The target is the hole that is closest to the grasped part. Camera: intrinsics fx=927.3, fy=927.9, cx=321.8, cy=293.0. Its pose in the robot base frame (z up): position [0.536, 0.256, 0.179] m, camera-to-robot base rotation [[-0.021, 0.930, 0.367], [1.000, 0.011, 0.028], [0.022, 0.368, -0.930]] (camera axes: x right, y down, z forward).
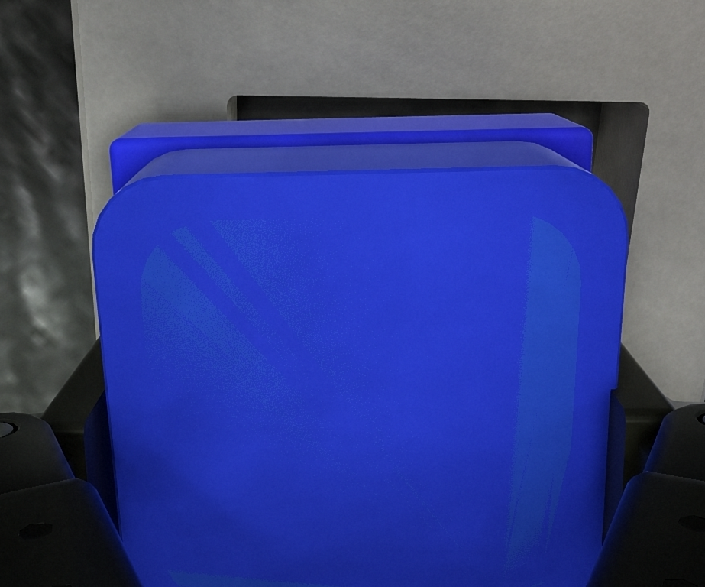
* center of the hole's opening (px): (427, 296)
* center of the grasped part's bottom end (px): (349, 320)
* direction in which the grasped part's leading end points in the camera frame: [-0.01, -0.29, 0.96]
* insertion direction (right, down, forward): [-0.02, -0.37, 0.93]
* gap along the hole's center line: 7 mm
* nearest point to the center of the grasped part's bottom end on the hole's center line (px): (432, 313)
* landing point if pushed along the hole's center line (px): (347, 302)

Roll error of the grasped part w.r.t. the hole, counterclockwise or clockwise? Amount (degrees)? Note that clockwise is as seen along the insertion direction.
counterclockwise, 2°

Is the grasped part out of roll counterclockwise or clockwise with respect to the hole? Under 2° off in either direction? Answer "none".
counterclockwise

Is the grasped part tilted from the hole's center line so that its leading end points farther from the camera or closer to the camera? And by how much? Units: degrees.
farther, 5°

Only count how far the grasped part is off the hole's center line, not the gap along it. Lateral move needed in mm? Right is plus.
13 mm

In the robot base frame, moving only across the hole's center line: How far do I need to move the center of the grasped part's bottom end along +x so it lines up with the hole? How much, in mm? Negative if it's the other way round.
-1

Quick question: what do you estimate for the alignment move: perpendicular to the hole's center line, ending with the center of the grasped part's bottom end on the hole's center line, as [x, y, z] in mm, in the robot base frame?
[-1.3, 13.2, 0.0]

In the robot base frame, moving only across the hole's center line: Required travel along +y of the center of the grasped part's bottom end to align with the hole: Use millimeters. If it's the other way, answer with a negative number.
13

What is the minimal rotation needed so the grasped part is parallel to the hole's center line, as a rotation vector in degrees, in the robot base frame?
[-1, 5, 0]
